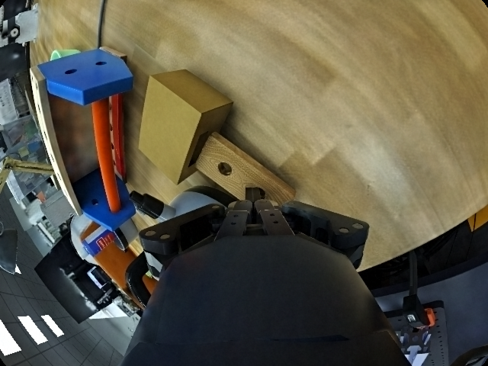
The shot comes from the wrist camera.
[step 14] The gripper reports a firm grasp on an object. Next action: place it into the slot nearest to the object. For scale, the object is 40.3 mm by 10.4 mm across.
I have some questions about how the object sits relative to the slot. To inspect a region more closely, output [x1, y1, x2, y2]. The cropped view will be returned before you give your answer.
[180, 90, 310, 220]
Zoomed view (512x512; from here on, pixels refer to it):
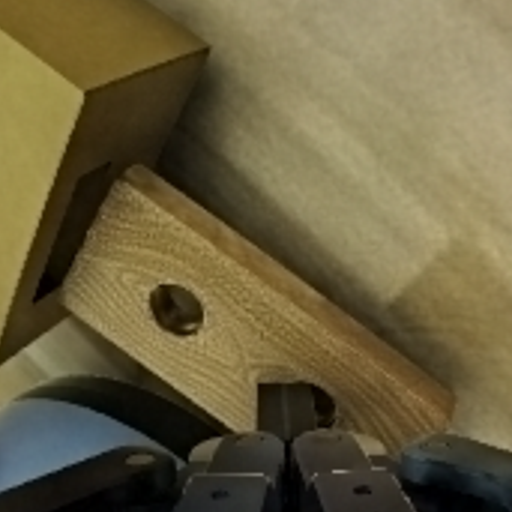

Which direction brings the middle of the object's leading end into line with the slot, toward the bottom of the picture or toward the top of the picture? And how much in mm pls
Down, 4 mm

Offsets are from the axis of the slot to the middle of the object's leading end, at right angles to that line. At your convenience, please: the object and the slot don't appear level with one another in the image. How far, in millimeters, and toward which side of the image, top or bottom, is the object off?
Toward the top, 4 mm

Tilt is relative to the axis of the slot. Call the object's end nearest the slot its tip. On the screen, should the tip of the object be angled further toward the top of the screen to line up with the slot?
Yes

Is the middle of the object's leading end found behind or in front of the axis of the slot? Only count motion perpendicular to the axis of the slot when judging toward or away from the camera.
Behind

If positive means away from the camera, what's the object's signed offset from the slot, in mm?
+3 mm

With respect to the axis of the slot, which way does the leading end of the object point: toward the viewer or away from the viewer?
Toward

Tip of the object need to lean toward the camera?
No
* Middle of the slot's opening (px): [68, 236]
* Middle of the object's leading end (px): [93, 232]
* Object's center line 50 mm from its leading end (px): [268, 360]
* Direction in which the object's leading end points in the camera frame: [-0.81, -0.59, -0.05]
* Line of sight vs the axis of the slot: 70 degrees
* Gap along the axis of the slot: 3 mm
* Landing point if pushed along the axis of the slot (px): [84, 225]
